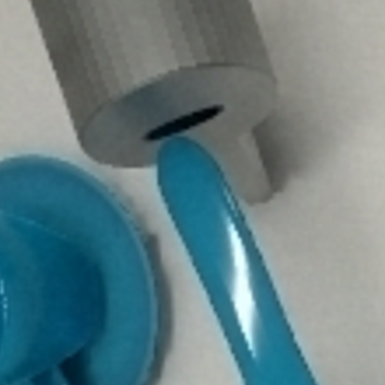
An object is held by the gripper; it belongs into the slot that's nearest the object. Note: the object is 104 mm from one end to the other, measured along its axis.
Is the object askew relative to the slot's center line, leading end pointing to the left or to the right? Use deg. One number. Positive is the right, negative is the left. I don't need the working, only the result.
-5
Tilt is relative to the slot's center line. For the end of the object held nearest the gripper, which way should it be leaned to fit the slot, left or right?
left
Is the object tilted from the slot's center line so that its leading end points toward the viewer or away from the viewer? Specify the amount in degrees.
toward, 4 degrees
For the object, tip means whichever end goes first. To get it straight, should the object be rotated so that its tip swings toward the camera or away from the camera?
Away from the camera
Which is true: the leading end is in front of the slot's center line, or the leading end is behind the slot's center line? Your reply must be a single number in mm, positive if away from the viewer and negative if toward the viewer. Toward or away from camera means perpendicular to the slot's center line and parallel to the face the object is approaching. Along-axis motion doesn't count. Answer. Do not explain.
0
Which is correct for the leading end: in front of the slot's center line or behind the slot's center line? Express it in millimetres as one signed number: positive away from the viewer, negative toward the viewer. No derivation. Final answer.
0
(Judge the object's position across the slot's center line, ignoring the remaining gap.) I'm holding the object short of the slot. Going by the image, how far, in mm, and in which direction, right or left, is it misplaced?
3 mm, left
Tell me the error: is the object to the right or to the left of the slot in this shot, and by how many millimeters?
To the left, 3 millimeters
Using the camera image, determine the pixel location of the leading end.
(171, 139)
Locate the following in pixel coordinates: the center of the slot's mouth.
(183, 123)
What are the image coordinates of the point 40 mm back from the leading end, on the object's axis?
(263, 345)
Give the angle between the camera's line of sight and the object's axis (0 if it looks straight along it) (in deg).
73 degrees
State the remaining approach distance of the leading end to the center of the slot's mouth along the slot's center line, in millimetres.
2 mm
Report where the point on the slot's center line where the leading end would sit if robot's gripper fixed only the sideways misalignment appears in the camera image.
(186, 134)
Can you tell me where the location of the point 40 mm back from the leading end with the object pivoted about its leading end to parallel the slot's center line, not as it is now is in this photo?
(245, 353)
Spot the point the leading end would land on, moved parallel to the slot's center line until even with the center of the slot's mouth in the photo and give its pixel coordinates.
(167, 128)
